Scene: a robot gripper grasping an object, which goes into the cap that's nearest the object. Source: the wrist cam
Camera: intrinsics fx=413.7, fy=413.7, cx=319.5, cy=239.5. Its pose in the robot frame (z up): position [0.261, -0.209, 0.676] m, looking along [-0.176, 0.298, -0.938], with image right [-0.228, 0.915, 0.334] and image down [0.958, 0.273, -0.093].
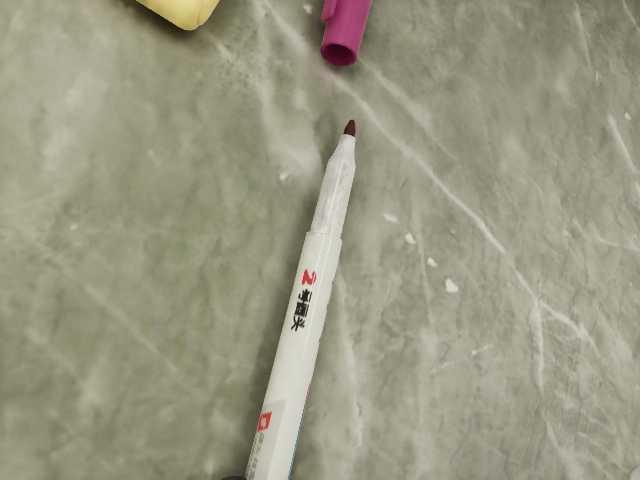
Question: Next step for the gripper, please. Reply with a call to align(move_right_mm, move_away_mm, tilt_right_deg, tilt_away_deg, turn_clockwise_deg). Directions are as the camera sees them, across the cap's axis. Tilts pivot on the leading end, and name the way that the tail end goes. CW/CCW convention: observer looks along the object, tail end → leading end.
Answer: align(-8.4, -1.7, 0, 1, 0)

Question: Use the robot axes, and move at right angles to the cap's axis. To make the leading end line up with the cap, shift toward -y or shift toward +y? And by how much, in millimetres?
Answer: -y, 8.5 mm

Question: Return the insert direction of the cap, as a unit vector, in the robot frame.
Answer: [-1.00, 0.00, 0.00]

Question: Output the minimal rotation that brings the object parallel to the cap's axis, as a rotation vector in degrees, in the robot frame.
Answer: [0, 1, 0]

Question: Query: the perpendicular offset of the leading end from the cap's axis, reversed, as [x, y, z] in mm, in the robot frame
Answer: [0.0, -8.5, -0.7]
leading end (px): [352, 120]
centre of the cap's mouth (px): [338, 55]
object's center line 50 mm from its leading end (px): [311, 290]
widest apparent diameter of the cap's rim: 32 px
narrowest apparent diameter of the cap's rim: 20 px
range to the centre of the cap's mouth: 13.1 cm
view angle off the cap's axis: 56 degrees
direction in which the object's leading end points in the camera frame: [0.23, -0.96, 0.18]
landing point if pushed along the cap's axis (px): [365, 65]
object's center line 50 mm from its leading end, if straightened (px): [311, 291]
